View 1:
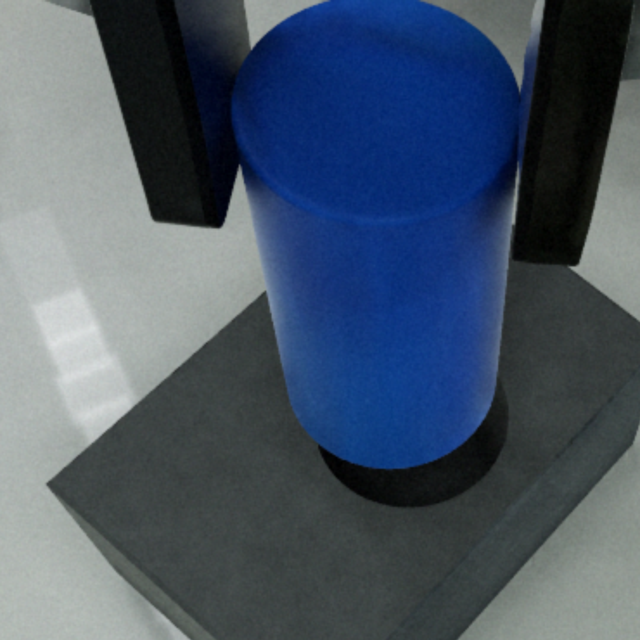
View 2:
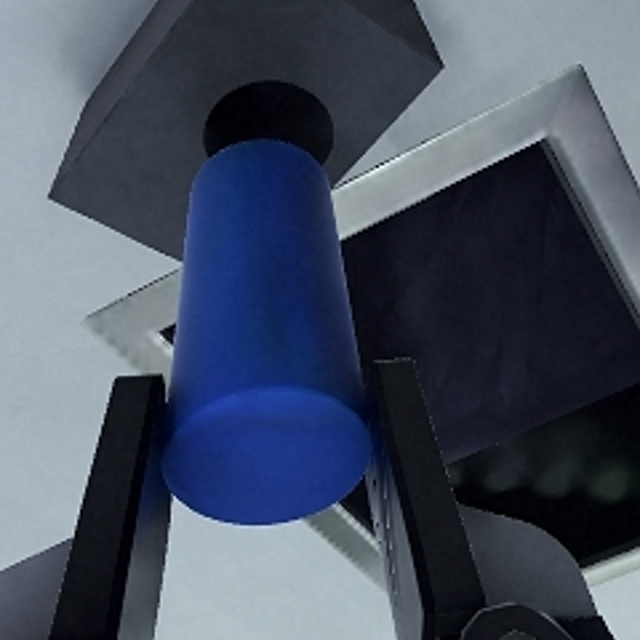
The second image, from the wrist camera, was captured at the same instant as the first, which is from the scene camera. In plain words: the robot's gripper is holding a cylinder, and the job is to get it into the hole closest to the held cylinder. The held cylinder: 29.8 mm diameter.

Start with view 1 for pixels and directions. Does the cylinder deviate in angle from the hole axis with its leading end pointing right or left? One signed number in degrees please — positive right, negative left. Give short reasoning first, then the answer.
Leading end at [392, 375]
50 mm back along its center line: [383, 164]
If it were straight, that would be at [372, 175]
The difference has a component of 12.3 px right
At about 9.31 px/mm, that's 12.3 / 9.31 = 1.3 mm
Its tail end leans asin(1.3 / 50) = 1° that way, so its leading end points left
Answer: -1

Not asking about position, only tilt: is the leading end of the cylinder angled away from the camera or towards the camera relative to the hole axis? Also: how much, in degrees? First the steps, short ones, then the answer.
If it were straight, the cylinder would be seen about 26° from end-on
It's seen about 27° from end-on
Its tail end leans 27 - 26 = 1° away from the camera, so its leading end points towards the camera
Answer: Towards, 1°
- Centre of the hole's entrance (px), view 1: [412, 415]
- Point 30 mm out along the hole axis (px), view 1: [405, 327]
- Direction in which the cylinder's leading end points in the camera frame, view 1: [-0.12, 0.46, 0.88]
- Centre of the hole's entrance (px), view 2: [269, 137]
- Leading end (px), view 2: [261, 197]
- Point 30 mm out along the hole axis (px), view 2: [270, 222]
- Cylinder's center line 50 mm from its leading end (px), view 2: [267, 395]
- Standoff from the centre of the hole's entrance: 19.2 mm
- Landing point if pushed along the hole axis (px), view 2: [260, 146]
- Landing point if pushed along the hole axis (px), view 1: [398, 428]

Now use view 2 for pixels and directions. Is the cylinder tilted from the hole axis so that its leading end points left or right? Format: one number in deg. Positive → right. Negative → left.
-1
